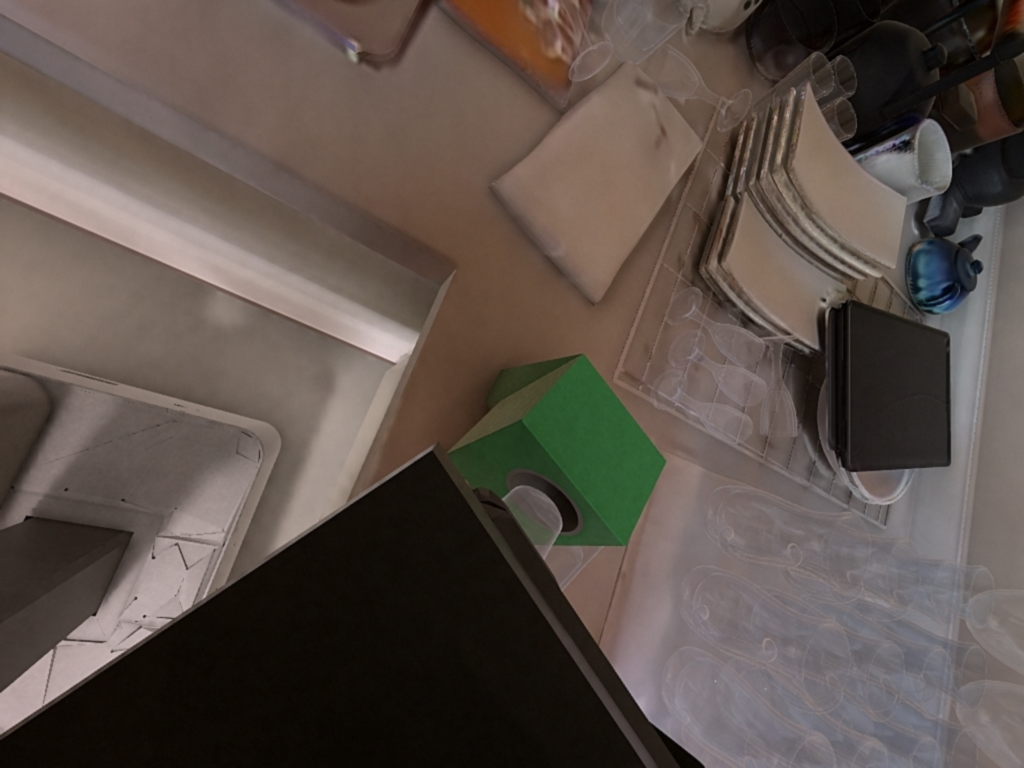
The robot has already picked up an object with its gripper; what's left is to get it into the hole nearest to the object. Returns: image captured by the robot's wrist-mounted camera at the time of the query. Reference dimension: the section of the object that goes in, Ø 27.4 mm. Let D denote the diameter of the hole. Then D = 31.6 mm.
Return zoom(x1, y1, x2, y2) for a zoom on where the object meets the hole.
zoom(470, 450, 610, 590)
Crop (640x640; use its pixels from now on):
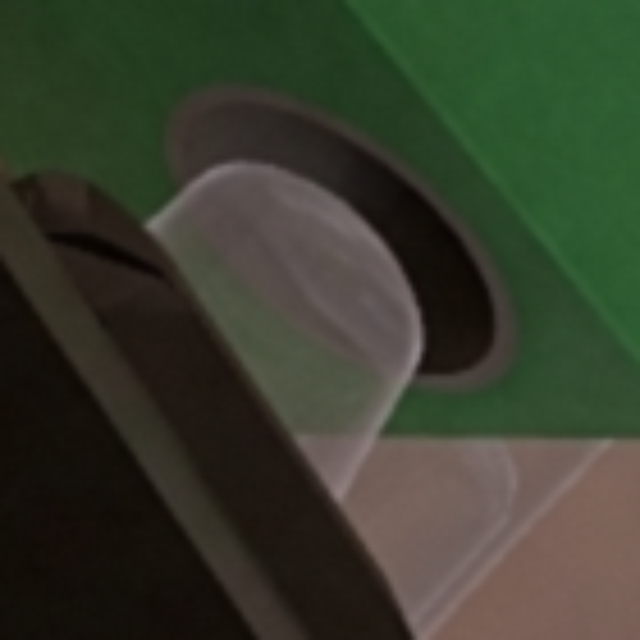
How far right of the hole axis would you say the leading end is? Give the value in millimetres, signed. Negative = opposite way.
-0.4
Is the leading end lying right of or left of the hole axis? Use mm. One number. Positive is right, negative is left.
-0.4
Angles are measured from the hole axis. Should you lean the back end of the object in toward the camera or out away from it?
away
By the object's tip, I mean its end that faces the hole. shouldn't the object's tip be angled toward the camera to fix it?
yes
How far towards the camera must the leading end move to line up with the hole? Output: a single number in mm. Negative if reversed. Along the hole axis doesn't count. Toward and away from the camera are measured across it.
3.8
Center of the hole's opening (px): (331, 241)
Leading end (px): (302, 274)
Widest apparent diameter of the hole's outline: 375 px
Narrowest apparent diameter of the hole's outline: 174 px
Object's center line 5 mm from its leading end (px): (272, 311)
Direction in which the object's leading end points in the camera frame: [0.56, -0.40, 0.72]
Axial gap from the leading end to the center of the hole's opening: 2.2 mm
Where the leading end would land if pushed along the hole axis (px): (316, 255)
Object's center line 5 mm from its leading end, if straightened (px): (271, 317)
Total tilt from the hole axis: 10°
